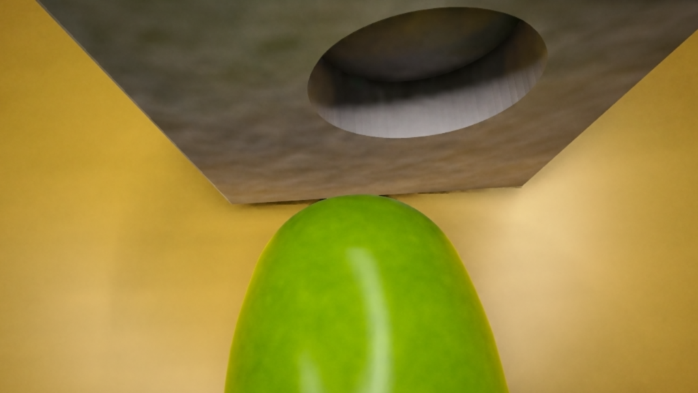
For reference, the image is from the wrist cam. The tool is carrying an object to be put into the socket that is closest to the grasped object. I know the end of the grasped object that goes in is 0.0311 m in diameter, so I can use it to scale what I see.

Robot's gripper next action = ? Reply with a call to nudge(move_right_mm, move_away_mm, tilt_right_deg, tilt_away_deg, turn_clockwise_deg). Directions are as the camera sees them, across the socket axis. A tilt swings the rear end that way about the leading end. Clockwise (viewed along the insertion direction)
nudge(12.0, -1.5, 1, -5, 0)
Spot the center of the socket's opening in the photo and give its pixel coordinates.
[422, 88]
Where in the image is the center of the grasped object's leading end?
[353, 200]
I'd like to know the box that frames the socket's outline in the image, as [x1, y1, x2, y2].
[307, 7, 546, 137]
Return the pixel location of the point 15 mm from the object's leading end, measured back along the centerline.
[359, 303]
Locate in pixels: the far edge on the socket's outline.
[419, 136]
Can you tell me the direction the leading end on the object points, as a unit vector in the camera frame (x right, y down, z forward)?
[-0.06, -0.97, 0.21]
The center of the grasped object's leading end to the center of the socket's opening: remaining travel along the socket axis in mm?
16.4 mm
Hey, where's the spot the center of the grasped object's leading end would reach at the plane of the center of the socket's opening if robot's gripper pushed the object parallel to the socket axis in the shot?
[346, 102]
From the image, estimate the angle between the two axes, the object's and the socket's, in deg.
5
